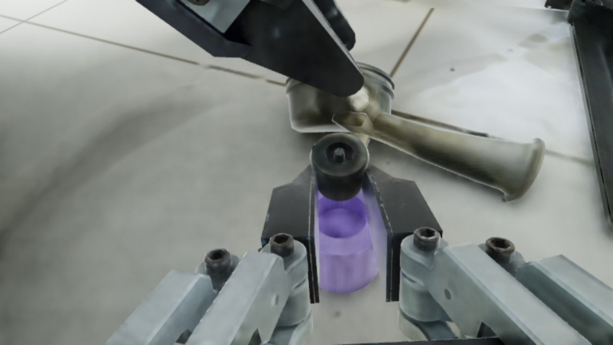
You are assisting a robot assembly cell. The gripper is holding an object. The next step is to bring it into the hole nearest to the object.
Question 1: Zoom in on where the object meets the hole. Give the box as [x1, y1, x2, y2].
[230, 110, 410, 290]
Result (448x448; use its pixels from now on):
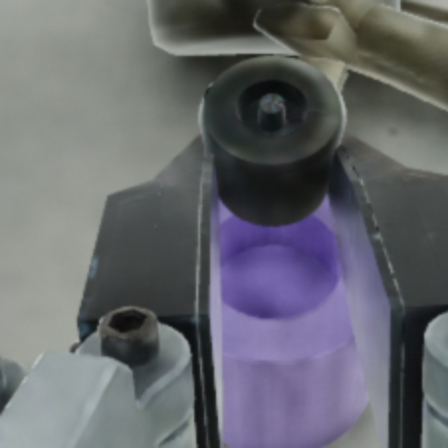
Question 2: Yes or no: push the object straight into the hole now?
No. Swing the object's upper end 7° further from the camera, pivoting on its leading end. Move the object 2.6 mm nearer to the camera. Then push it straight in.
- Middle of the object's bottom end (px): (271, 182)
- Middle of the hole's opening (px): (272, 259)
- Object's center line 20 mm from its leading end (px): (271, 102)
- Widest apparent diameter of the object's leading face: 115 px
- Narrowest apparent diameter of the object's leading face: 96 px
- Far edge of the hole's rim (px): (271, 204)
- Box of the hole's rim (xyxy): [203, 204, 342, 319]
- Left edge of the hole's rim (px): (203, 259)
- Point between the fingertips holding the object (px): (268, 145)
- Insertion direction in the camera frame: [0.08, 0.66, 0.74]
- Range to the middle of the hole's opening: 15.2 cm
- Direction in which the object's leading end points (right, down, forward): [0.07, 0.57, 0.82]
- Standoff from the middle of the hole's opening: 17.1 mm
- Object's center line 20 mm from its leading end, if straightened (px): (269, 89)
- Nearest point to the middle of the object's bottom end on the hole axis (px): (271, 194)
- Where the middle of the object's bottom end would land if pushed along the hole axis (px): (273, 246)
